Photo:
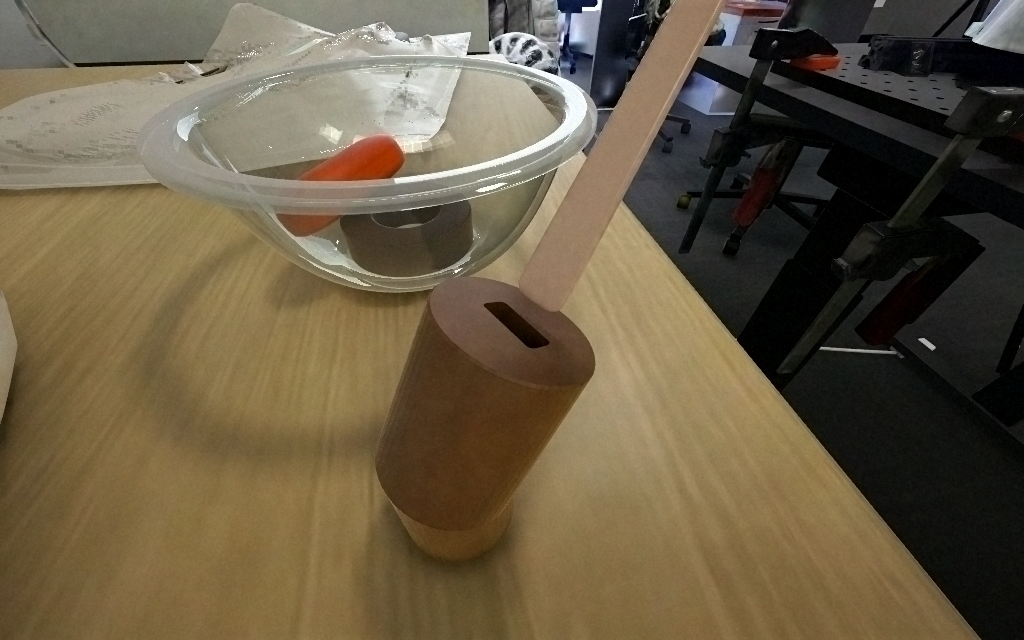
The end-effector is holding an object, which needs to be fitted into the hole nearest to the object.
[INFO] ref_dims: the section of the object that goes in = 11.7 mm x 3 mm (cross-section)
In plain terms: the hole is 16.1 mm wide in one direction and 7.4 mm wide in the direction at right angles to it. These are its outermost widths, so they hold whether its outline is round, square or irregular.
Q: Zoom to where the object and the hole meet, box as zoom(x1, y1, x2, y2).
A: zoom(350, 50, 680, 380)
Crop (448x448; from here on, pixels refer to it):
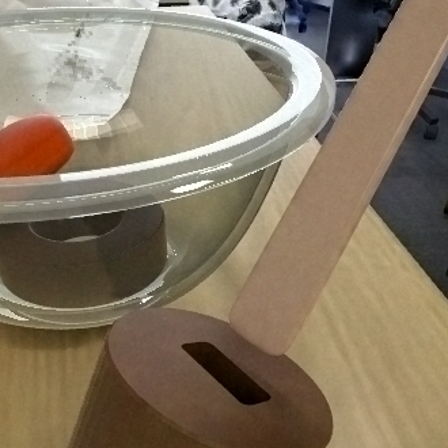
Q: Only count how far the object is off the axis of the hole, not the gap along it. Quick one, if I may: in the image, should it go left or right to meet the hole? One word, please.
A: left
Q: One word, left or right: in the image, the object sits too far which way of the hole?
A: right
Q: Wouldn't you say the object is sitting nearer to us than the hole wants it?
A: No
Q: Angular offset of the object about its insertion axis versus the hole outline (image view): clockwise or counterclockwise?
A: counterclockwise
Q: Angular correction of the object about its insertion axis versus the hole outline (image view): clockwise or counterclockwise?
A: clockwise
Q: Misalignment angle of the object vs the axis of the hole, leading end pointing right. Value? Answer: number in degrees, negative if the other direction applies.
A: -1.7
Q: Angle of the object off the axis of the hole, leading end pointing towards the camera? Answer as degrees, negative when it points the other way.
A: 2.8
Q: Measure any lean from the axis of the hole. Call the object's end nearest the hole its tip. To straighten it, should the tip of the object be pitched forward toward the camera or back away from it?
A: The tip should be pitched back away from the camera.
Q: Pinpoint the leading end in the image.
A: [253, 342]
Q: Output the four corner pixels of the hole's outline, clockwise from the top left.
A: [177, 344], [208, 340], [274, 399], [245, 407]
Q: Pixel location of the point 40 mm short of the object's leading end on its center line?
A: [392, 87]
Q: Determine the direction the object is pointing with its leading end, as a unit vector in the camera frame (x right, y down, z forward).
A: [-0.42, 0.81, 0.41]
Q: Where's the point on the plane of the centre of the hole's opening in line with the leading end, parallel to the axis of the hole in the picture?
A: [241, 366]
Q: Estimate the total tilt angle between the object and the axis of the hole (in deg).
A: 3.3 degrees
